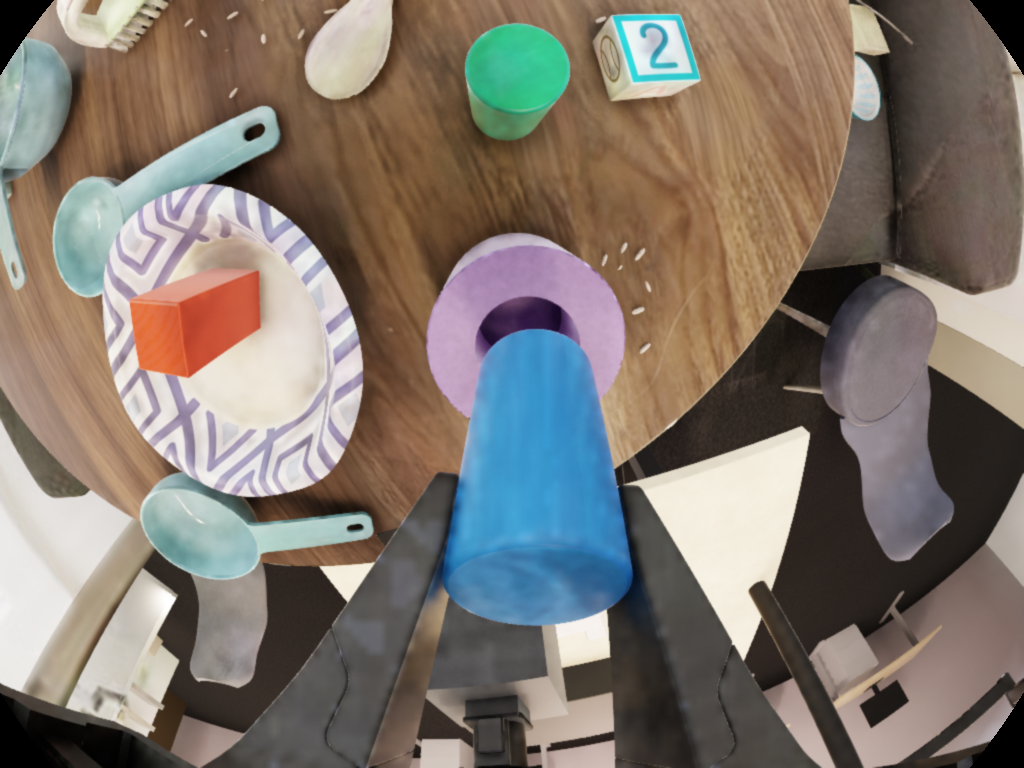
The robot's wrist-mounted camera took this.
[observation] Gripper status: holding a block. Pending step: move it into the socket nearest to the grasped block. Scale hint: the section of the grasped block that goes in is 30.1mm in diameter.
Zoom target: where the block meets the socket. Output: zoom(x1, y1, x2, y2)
zoom(380, 230, 870, 720)
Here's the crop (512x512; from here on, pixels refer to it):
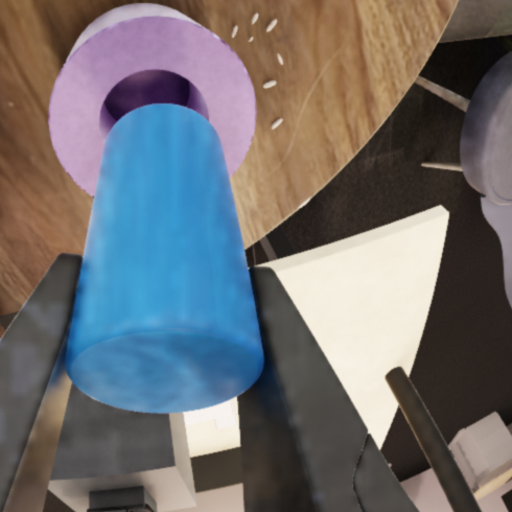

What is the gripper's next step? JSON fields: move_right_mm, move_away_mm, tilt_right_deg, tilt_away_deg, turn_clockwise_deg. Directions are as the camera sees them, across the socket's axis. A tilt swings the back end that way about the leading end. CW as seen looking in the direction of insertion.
{"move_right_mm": 0.0, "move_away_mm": 0.5, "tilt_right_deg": 7, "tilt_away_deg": -8, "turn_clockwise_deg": 0}

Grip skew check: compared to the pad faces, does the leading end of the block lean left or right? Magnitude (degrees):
1° left

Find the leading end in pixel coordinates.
(162, 154)

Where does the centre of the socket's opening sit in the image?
(154, 123)

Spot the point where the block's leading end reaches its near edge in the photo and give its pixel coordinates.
(148, 102)

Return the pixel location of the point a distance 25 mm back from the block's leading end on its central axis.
(164, 222)

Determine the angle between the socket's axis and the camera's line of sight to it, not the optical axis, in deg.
21

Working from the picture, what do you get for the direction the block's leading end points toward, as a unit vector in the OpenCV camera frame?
[0.03, -0.57, 0.82]

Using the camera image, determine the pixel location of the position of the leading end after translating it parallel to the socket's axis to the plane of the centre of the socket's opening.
(154, 121)

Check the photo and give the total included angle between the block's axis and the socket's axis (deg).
11
